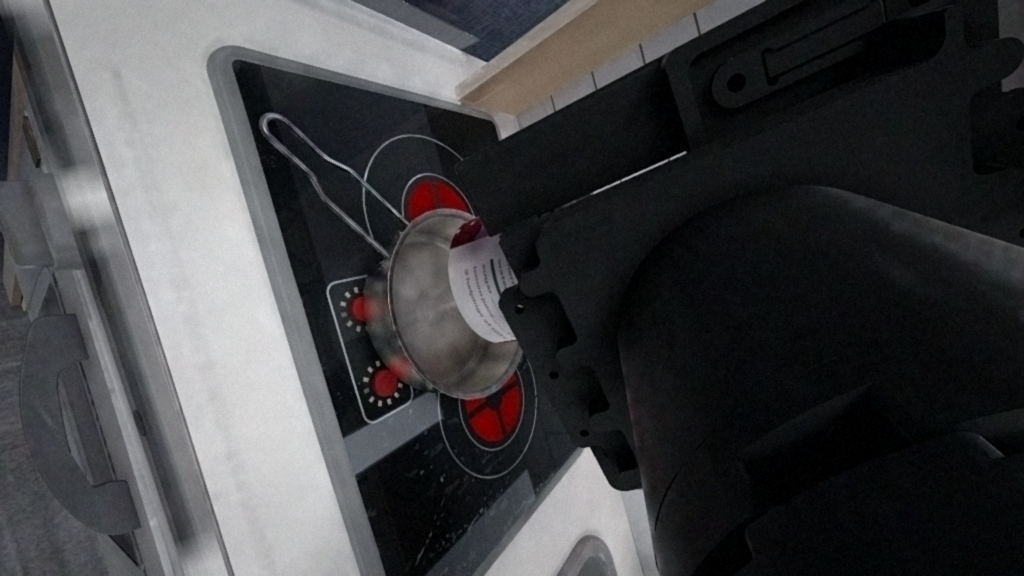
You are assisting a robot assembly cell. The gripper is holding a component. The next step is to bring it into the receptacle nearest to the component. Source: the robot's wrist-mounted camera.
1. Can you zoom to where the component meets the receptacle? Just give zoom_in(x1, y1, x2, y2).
zoom_in(290, 160, 670, 540)
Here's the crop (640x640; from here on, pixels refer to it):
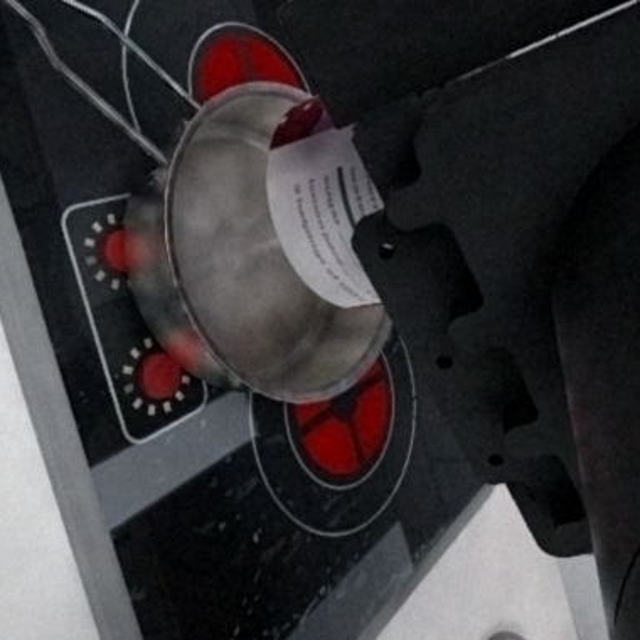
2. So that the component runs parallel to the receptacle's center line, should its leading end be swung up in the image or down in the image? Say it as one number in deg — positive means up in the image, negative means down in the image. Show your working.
Leading end at (343, 201)
10 mm back along its center line: (370, 194)
If it were straight, that would be at (369, 194)
The difference has a component of 0.3 px down in the image
At about 3.46 px/mm, that's 0.3 / 3.46 = 0.1 mm
Its rear end leans asin(0.1 / 10) = 1° that way, so its leading end points up in the image
So: -1
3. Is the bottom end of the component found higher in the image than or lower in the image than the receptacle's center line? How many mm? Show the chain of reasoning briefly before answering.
Leading end at (343, 201), receptacle at (303, 236)
Gap along the axis ≈ 15.3 mm
Pushed straight in, it lands at (306, 211)
Its miss has a component of 23.0 px up in the image
Scale that way ≈ 3.23 px/mm
Offset = 23.0 / 3.23 = 7.1 mm
So: Higher, 7.1 mm
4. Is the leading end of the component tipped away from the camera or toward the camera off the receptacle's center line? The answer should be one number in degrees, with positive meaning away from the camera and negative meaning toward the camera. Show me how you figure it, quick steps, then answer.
If it were straight, the component would be seen about 51° from end-on
It's seen about 52° from end-on
Its rear end leans 52 - 51 = 1° away from the camera, so its leading end points toward the camera
So: -1
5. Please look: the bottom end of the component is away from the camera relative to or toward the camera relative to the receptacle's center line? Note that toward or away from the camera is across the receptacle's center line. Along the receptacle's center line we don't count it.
Away
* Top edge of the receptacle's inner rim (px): (263, 88)
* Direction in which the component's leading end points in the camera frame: [-0.79, 0.19, 0.58]
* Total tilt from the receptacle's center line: 1°
